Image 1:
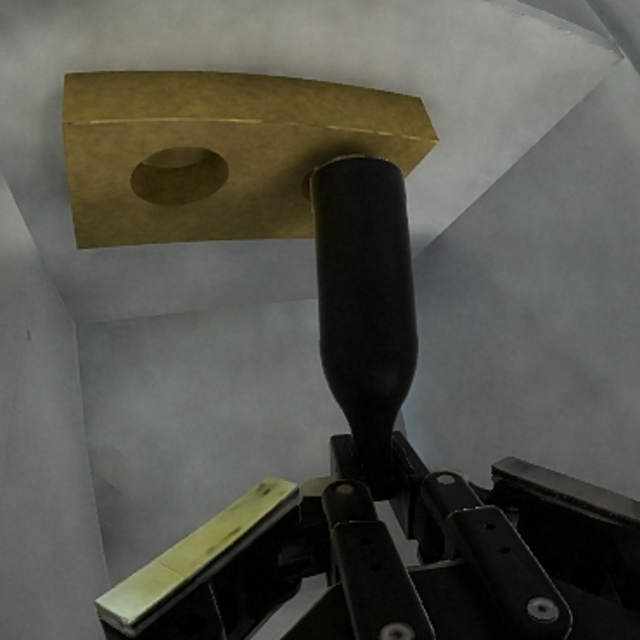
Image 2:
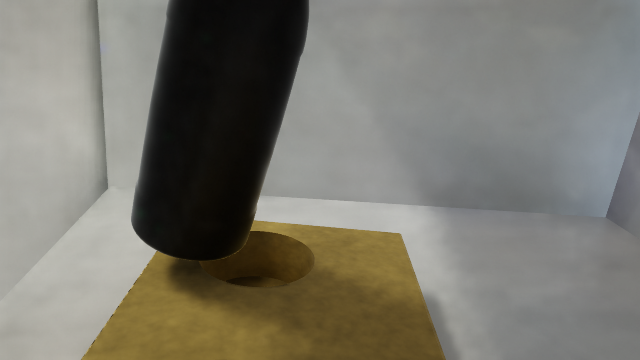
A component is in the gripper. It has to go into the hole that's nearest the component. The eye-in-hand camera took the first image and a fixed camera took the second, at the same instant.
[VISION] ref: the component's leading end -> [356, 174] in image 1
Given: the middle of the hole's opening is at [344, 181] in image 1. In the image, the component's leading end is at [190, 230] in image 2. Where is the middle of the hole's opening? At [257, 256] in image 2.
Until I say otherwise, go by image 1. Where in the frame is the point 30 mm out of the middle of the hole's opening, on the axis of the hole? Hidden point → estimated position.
[363, 249]
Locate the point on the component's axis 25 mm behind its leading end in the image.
[362, 243]
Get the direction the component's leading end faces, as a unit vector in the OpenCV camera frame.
[-0.04, -1.00, 0.00]
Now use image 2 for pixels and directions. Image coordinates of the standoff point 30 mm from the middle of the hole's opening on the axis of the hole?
[263, 163]
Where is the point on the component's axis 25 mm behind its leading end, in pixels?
[208, 151]
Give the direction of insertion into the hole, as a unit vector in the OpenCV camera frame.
[-0.10, 0.94, 0.33]
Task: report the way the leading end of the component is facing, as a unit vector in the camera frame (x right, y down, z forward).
[-0.30, 0.87, 0.39]
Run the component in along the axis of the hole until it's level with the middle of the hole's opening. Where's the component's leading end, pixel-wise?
[190, 261]
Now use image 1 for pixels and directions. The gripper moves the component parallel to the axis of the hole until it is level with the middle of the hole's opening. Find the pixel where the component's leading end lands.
[348, 151]
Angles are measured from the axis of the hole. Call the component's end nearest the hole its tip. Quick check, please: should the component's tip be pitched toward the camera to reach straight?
No
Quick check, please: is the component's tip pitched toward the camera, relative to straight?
Yes
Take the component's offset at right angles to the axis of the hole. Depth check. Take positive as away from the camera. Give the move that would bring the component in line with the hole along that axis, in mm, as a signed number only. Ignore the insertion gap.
+19.3
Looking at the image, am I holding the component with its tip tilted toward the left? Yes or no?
No
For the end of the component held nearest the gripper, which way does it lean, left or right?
left
